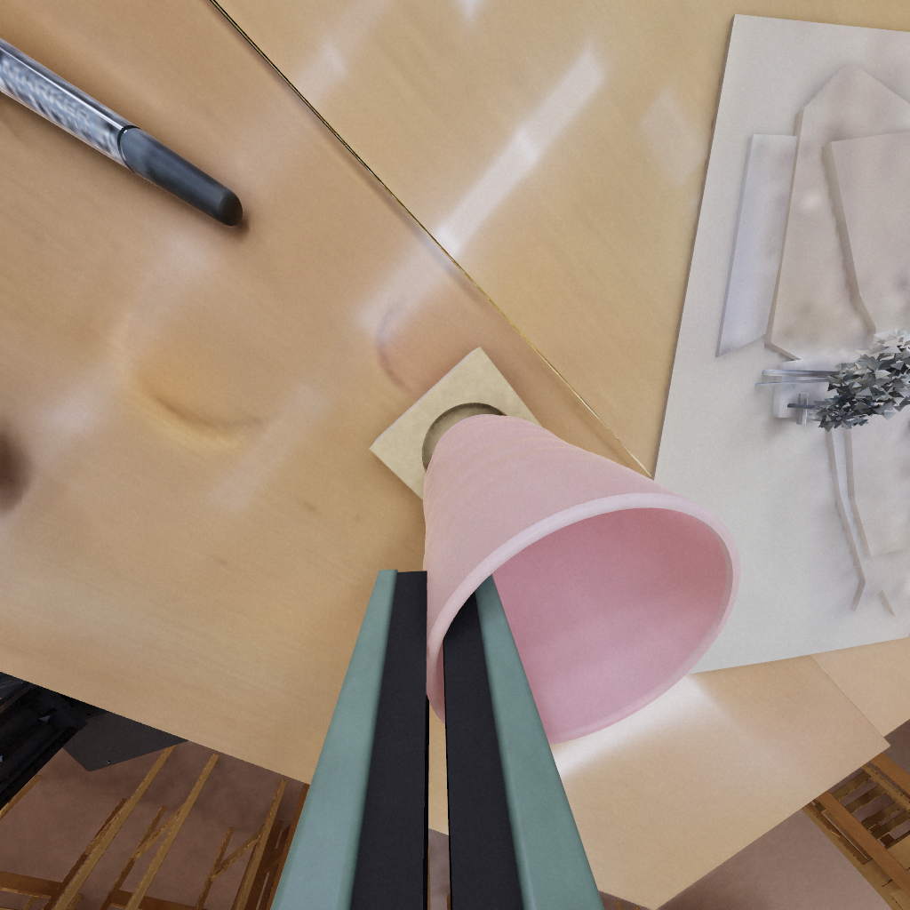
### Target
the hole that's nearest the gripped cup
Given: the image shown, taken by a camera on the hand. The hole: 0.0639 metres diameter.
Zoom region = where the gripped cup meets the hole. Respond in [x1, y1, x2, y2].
[300, 280, 730, 710]
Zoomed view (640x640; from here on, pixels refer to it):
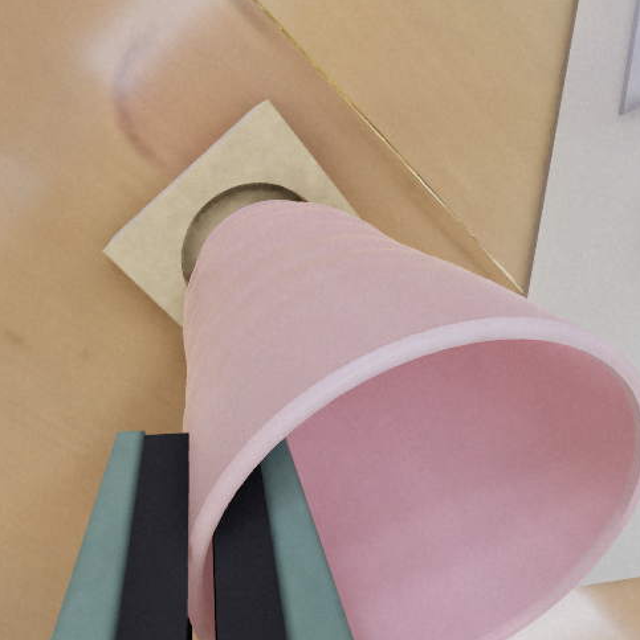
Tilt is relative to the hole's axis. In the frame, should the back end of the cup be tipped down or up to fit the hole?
up
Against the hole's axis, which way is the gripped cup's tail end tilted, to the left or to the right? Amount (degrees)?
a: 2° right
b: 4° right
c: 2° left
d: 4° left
b
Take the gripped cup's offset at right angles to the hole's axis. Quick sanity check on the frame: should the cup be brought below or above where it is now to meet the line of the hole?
Above
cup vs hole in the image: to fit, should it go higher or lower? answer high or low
high
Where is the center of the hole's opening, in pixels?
(257, 259)
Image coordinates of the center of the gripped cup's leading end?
(271, 275)
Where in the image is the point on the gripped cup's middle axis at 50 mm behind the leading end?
(322, 346)
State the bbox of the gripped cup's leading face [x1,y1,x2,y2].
[194, 199, 342, 342]
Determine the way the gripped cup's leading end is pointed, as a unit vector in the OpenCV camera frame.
[-0.19, -0.35, 0.92]
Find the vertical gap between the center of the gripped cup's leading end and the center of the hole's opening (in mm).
17.8 mm
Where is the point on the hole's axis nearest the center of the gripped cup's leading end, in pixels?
(265, 271)
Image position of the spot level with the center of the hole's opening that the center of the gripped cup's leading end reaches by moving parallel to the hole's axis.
(262, 263)
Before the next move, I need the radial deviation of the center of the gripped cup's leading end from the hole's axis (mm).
3.0 mm
